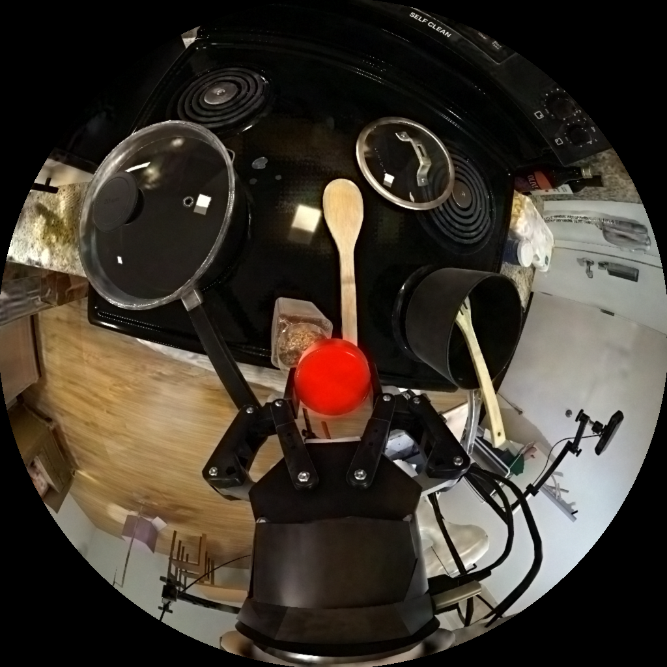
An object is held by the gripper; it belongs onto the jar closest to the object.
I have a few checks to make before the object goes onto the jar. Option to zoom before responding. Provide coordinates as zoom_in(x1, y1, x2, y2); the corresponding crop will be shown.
zoom_in(260, 270, 420, 430)
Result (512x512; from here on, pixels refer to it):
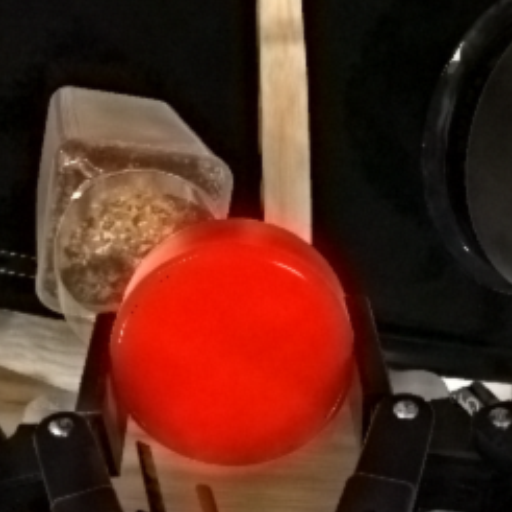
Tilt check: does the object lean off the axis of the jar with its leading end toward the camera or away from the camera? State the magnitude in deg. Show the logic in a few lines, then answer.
Leading end at [234, 328]
20 mm back along its center line: [232, 362]
If it were straight, that would be at [255, 367]
The difference has a component of 12.7 px toward the camera
At about 3.69 px/mm, that's 12.7 / 3.69 = 3.4 mm
Its rear end leans asin(3.4 / 20) = 10° that way, so its leading end points away from the camera
Answer: Away, 10 degrees
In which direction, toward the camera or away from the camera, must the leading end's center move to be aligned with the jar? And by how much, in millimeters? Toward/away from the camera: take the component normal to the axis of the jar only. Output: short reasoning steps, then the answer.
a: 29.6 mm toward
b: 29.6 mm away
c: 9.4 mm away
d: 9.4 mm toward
Leading end at [234, 328], jar at [148, 281]
Gap along the axis ≈ 25.2 mm
Pushed straight on, it lands at [212, 287]
Its miss has a component of 30.5 px away from the camera
Scale that way ≈ 3.26 px/mm
Offset = 30.5 / 3.26 = 9.4 mm
Answer: d
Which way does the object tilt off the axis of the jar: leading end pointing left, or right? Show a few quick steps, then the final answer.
Leading end at [234, 328]
20 mm back along its center line: [232, 362]
If it were straight, that would be at [255, 367]
The difference has a component of 19.4 px left
At about 4.44 px/mm, that's 19.4 / 4.44 = 4.4 mm
Its rear end leans asin(4.4 / 20) = 13° that way, so its leading end points right
Answer: Right
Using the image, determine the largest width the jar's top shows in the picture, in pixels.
184 px
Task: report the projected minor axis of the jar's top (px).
167 px
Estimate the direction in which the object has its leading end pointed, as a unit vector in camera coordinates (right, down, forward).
[0.03, -0.22, 0.97]
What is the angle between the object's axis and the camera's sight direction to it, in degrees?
23 degrees
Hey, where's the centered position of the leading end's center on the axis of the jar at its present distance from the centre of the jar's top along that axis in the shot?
[162, 323]
